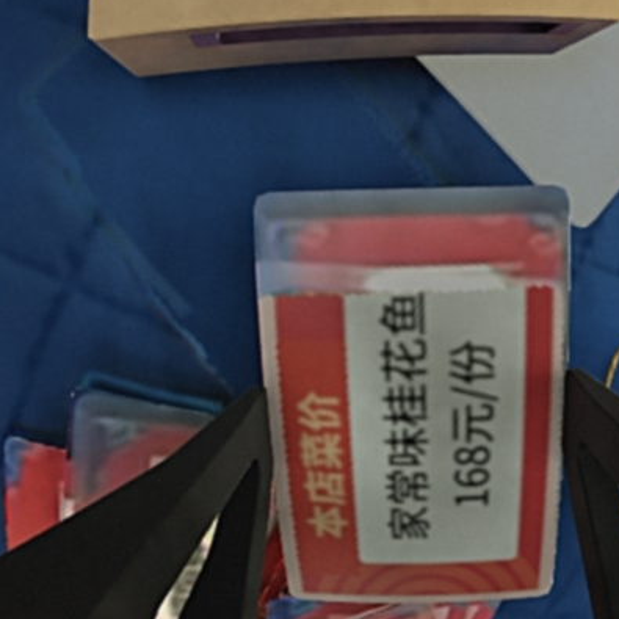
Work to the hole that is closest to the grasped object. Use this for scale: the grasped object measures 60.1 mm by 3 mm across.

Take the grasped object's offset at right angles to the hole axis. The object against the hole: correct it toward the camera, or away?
toward the camera

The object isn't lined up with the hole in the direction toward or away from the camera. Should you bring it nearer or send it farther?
Nearer

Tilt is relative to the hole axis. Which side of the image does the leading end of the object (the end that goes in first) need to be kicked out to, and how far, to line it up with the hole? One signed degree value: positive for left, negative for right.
4°

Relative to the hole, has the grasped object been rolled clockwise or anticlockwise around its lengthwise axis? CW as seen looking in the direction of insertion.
Anticlockwise

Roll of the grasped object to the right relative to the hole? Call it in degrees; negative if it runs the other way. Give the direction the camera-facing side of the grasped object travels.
-13

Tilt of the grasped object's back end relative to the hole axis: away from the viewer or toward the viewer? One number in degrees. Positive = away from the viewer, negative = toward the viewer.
-1

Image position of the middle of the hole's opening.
(395, 28)

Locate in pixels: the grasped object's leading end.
(410, 188)

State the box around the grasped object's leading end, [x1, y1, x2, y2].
[256, 184, 565, 191]

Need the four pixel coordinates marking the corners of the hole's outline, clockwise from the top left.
(215, 33), (563, 23), (545, 33), (220, 44)

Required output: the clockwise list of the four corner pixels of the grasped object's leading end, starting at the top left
(256, 191), (565, 184), (561, 185), (260, 191)

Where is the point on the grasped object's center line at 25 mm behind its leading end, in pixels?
(413, 319)

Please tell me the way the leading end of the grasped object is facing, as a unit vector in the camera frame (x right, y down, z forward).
[-0.02, -1.00, -0.03]

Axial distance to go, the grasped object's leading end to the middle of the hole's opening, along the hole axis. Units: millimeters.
29.8 mm

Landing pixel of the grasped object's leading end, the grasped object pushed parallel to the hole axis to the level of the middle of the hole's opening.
(397, 32)
